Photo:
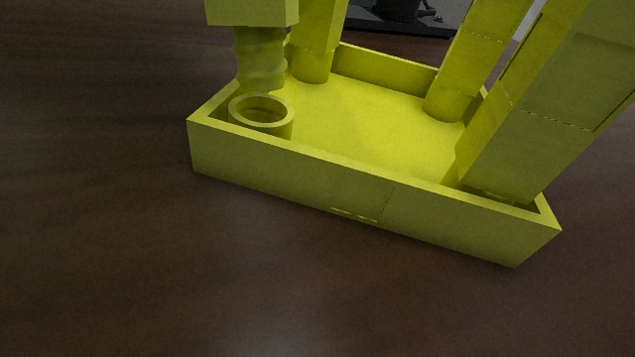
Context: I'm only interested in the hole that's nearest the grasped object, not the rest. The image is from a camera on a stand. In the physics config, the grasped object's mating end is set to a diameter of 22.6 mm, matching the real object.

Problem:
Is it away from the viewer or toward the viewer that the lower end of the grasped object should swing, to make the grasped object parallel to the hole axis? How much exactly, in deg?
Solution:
Away, 12 degrees
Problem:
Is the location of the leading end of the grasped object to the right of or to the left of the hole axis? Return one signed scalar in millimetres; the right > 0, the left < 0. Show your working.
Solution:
Lower end at (262, 86), hole at (262, 108)
Gap along the axis ≈ 12.1 mm
Pushed straight in, it lands at (261, 109)
Its miss has a component of 1.1 px to the left
Scale that way ≈ 2.09 px/mm
Offset = 1.1 / 2.09 = 0.5 mm
=> -0.5
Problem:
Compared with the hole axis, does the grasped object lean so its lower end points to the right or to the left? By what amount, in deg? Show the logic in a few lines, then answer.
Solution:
Lower end at (262, 86)
30 mm back along its center line: (256, 10)
If it were straight, that would be at (266, 14)
The difference has a component of 10.8 px to the left
At about 2.6 px/mm, that's 10.8 / 2.6 = 4.2 mm
Its top leans asin(4.2 / 30) = 8° that way, so its lower end points to the right
=> Right, 8 degrees
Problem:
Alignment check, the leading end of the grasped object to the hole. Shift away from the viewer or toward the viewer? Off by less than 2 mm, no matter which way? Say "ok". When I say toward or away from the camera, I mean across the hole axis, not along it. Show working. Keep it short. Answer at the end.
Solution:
Lower end at (262, 86), hole at (262, 108)
Gap along the axis ≈ 12.1 mm
Pushed straight in, it lands at (261, 109)
Its miss has a component of 0.6 px toward the viewer
Scale that way ≈ 1.05 px/mm
Offset = 0.6 / 1.05 = 0.6 mm
=> ok
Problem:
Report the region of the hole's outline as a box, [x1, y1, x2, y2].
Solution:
[236, 96, 287, 122]
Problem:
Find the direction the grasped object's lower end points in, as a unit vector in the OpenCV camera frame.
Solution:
[-0.02, 0.85, 0.52]
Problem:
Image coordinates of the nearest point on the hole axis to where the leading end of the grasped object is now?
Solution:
(263, 85)
